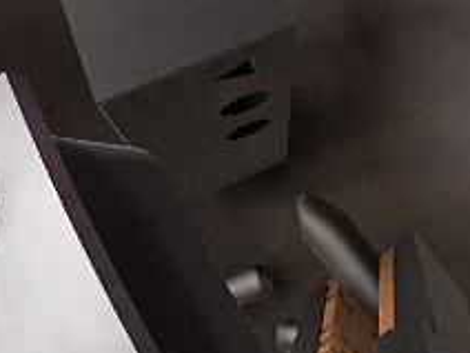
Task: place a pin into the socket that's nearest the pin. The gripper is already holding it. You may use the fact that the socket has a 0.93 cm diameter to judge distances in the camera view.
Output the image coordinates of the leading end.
[301, 195]
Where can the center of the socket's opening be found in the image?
[244, 103]
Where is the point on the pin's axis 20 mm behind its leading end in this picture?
[374, 286]
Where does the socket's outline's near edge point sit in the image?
[241, 97]
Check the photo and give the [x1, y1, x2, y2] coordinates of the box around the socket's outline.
[219, 90, 269, 116]
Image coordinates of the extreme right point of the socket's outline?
[269, 92]
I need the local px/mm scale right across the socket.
5.8
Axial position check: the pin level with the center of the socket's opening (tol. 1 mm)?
no
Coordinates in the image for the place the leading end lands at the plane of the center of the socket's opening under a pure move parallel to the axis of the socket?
[256, 95]
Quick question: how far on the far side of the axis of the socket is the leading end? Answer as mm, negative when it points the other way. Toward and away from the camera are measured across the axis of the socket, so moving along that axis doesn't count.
-2.1
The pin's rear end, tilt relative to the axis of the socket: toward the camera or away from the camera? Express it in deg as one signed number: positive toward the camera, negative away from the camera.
-19
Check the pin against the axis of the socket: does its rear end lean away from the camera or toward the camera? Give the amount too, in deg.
away, 19°
